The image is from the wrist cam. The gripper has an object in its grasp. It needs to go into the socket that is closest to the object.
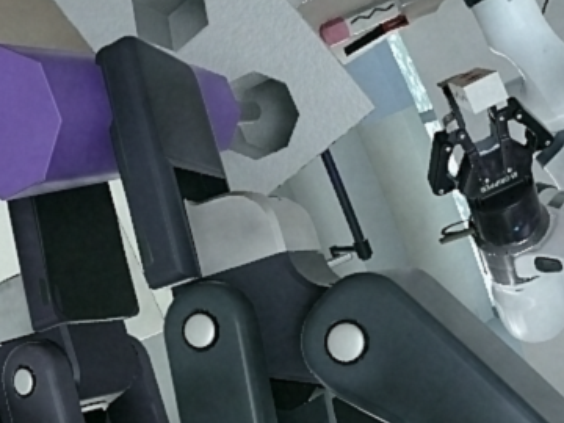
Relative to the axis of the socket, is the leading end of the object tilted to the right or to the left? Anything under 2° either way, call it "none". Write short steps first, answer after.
Leading end at (251, 111)
50 mm back along its center line: (165, 115)
If it were straight, that would be at (213, 110)
The difference has a component of 49.2 px to the left
At about 4.95 px/mm, that's 49.2 / 4.95 = 9.9 mm
Its tail end leans asin(9.9 / 50) = 11° that way, so its leading end points to the right
Final answer: Right

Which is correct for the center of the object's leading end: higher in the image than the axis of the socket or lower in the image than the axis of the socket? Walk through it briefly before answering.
Leading end at (251, 111), socket at (255, 115)
Gap along the axis ≈ 3.4 mm
Pushed straight in, it lands at (253, 112)
Its miss has a component of 3.6 px toward the top of the picture
Scale that way ≈ 3.7 px/mm
Offset = 3.6 / 3.7 = 1.0 mm
Final answer: Higher

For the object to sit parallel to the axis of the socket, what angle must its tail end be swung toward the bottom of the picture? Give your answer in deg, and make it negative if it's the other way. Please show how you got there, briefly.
Leading end at (251, 111)
50 mm back along its center line: (165, 115)
If it were straight, that would be at (213, 110)
The difference has a component of 4.5 px toward the bottom of the picture
At about 5.11 px/mm, that's 4.5 / 5.11 = 0.9 mm
Its tail end leans asin(0.9 / 50) = 1° that way, so its leading end points toward the top of the picture
Final answer: -1
